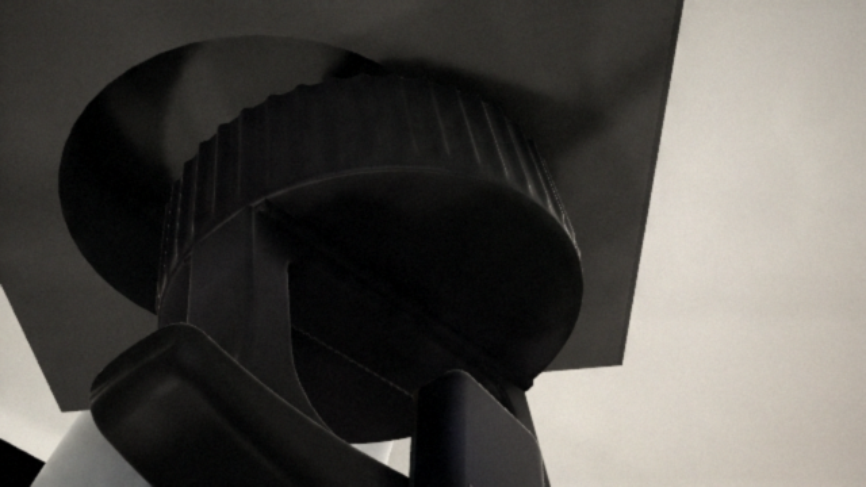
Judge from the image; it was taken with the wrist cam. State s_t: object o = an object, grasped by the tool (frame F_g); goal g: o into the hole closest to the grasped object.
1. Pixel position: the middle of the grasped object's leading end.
(363, 229)

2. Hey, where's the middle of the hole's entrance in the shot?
(271, 209)

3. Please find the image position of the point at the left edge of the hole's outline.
(61, 209)

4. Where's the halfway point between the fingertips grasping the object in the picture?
(403, 455)

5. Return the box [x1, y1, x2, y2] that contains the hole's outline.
[59, 36, 472, 341]

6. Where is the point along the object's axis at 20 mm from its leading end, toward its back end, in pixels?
(375, 316)

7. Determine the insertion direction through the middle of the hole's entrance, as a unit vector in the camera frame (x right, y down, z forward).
[-0.09, -0.70, 0.71]

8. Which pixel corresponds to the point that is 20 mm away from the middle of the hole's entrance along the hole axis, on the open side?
(267, 290)

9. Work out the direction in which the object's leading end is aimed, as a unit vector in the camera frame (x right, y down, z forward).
[-0.15, -0.72, 0.68]

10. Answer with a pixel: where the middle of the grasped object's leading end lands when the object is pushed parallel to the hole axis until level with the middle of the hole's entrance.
(361, 207)

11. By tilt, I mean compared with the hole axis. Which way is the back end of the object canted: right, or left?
It's canted right.

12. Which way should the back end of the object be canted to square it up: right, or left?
It should be canted left.

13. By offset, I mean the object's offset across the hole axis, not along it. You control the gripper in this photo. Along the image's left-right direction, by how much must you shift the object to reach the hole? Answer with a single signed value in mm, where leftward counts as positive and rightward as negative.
+16 mm

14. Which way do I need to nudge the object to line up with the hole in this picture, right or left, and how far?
Left, 16 mm

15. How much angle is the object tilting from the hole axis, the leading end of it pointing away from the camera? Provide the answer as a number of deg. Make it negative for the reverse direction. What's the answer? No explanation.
-2
